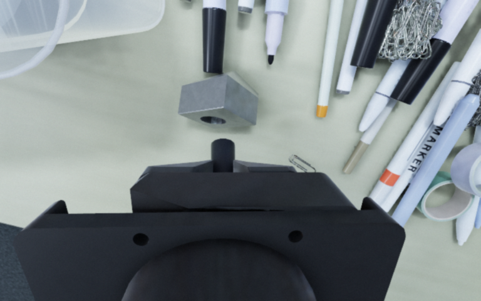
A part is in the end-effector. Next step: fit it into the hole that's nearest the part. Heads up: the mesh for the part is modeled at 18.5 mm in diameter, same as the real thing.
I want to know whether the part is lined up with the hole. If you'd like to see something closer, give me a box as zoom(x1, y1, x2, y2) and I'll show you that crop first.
zoom(170, 90, 270, 190)
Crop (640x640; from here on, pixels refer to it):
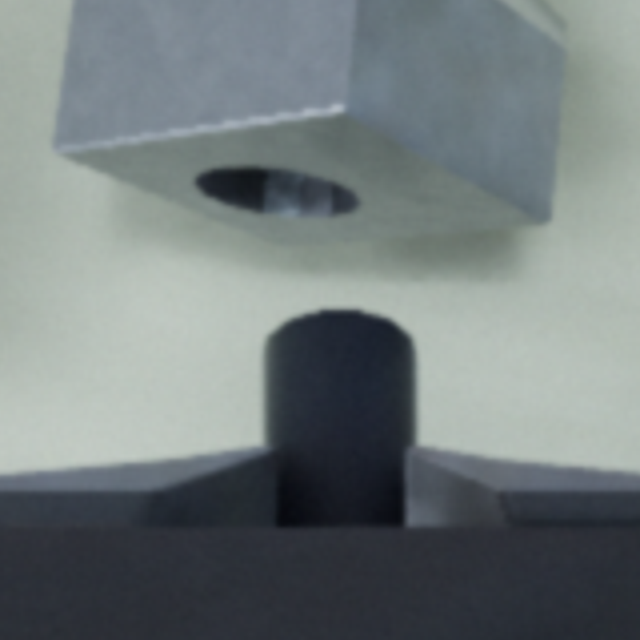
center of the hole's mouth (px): (277, 193)
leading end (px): (339, 352)
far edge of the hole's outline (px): (277, 215)
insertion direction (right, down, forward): [0.10, -0.98, 0.16]
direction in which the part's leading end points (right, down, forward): [-0.05, -0.84, 0.54]
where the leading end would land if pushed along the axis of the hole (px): (354, 212)
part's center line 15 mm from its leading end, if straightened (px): (325, 480)
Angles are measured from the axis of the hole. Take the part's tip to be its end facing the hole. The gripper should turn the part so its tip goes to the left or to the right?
So the tip goes to the right.
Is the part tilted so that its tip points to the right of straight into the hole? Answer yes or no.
no
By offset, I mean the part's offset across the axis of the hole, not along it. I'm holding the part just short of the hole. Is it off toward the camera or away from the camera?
It's off away from the camera.
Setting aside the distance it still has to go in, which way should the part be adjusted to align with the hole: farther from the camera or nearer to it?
Nearer
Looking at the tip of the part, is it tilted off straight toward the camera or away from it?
Away
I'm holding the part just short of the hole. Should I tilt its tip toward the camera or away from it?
Toward the camera.
